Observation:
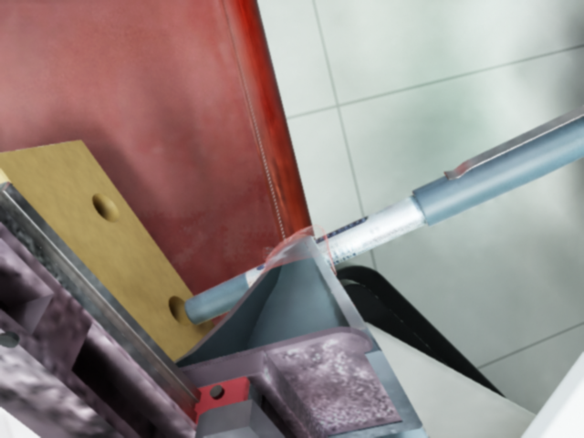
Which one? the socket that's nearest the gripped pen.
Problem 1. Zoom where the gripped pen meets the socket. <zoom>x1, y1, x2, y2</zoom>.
<zoom>160, 260, 270, 370</zoom>
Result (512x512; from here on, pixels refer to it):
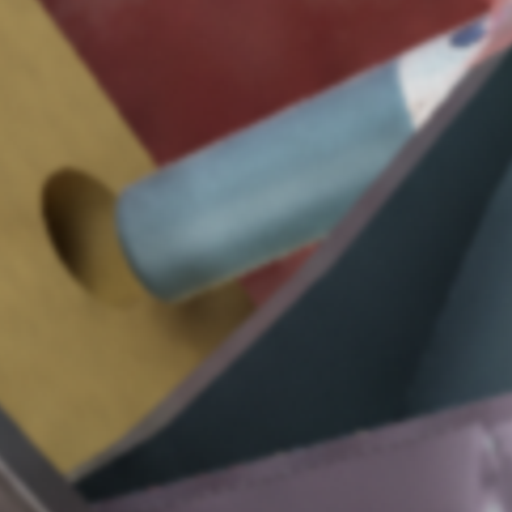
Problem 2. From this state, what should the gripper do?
Tilt the gripped pen's back end 8 degrees toward the top of the picture and 7 degrees to the near side, pivoting on its leading end. Move the gripped pen 2 mm toward the top of the picture and 3 mm to the far side. Then slide it straight in.
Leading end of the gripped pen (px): (143, 247)
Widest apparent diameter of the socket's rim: 159 px
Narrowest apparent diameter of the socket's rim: 83 px
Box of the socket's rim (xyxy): [41, 167, 151, 309]
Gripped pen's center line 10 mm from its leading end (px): (271, 189)
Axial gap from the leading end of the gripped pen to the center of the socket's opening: 5 mm
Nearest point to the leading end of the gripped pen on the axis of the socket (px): (145, 206)
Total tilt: 11 degrees
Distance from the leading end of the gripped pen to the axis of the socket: 4 mm
